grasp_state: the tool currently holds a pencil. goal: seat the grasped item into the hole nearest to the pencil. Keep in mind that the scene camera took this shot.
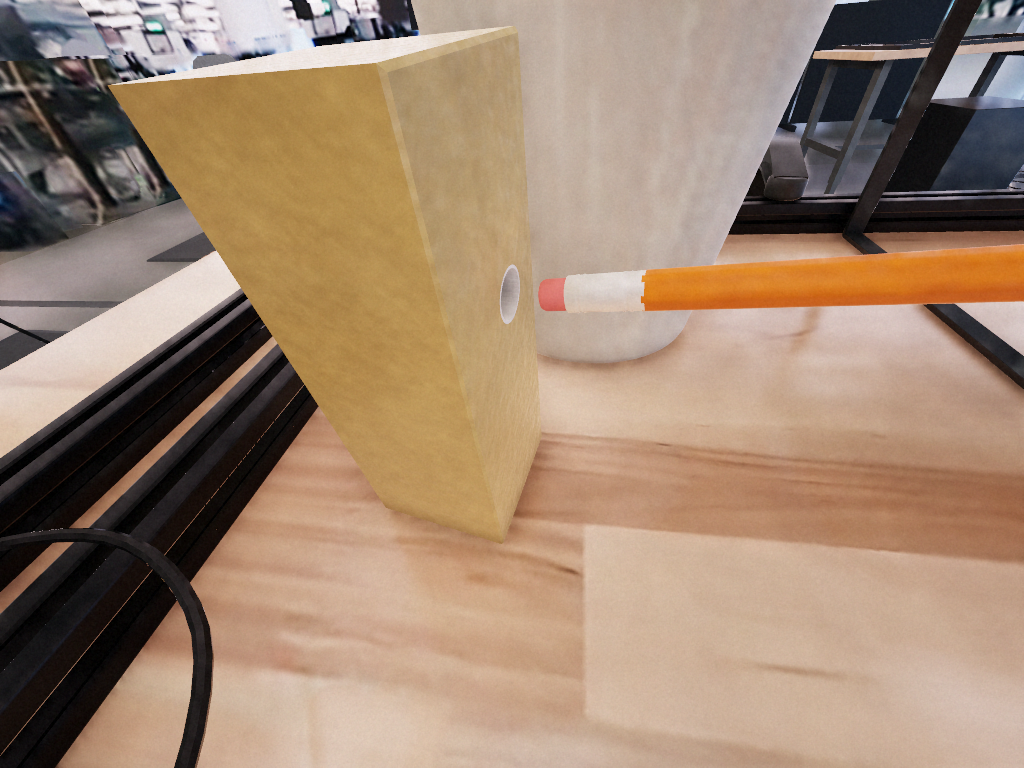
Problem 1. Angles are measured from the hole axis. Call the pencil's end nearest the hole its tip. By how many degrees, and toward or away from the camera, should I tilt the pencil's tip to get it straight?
6 degrees, toward the camera.
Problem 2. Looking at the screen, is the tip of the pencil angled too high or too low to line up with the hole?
Too low
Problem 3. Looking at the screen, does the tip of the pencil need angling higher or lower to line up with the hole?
Higher
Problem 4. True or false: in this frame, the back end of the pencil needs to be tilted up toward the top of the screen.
False
